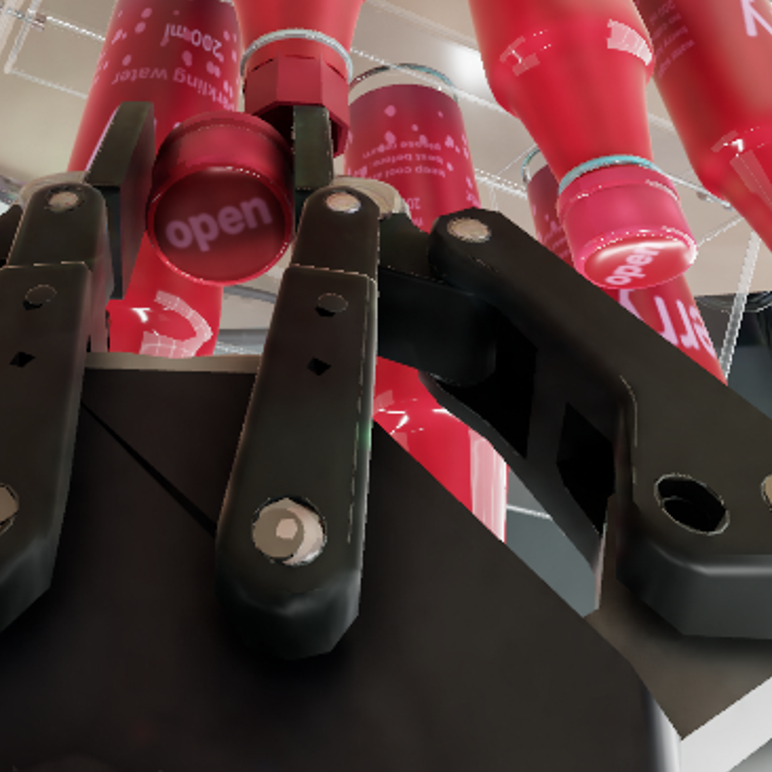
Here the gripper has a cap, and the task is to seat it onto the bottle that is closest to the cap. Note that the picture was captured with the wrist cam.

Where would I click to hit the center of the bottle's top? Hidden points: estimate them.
(294, 136)

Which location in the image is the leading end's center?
(225, 174)

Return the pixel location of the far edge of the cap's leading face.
(222, 235)

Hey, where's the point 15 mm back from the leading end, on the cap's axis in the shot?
(220, 218)

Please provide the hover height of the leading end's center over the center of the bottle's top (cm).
0.99 cm

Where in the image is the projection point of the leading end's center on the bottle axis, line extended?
(293, 175)

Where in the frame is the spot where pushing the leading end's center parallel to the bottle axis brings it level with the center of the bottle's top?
(229, 135)

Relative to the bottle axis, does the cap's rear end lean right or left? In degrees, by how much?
right, 1.0°

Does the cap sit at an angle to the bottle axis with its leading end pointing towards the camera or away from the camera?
away

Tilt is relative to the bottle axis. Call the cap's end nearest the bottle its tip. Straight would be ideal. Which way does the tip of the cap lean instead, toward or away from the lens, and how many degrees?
Away from the lens, 22.7°

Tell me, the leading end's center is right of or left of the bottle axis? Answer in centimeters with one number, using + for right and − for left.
-1.40

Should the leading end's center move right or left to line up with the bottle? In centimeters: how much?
right, 1.40 cm
